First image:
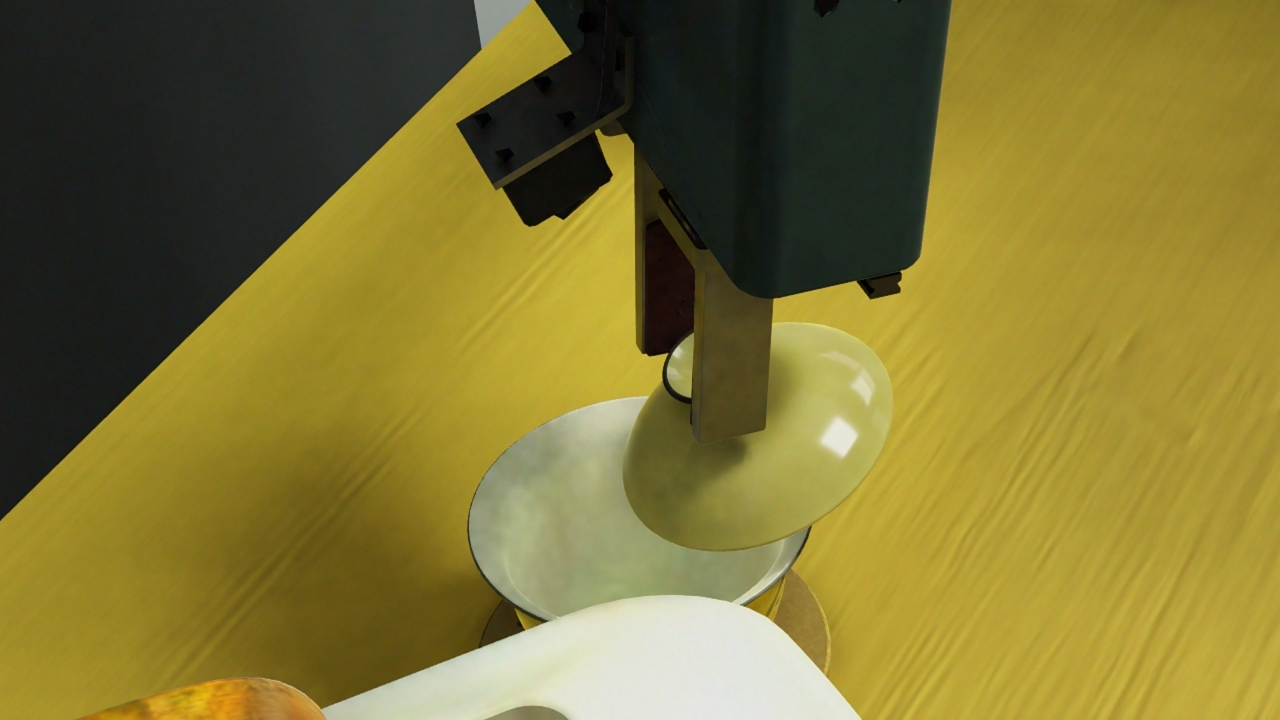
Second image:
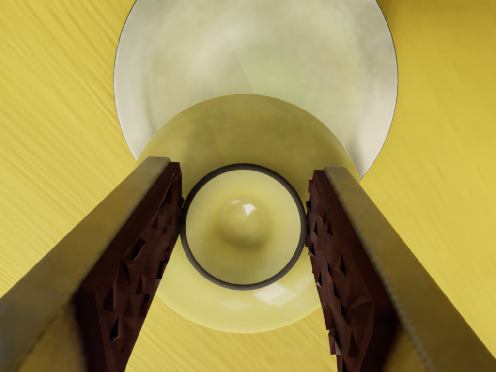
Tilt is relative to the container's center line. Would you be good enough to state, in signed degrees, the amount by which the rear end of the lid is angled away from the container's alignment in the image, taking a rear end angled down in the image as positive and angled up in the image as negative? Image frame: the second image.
-19°
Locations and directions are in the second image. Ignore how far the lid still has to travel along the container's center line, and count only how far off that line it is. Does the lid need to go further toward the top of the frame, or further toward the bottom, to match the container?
Further toward the top
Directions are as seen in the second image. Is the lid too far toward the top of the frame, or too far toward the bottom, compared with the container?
Too far toward the bottom
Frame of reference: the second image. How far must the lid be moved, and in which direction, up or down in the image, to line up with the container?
33.3 mm up
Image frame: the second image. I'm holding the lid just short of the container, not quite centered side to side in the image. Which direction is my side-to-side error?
Leftward.
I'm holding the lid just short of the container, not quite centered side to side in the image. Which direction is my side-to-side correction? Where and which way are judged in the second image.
Rightward.
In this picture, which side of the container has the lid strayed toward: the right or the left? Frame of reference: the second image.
It has strayed toward the left.
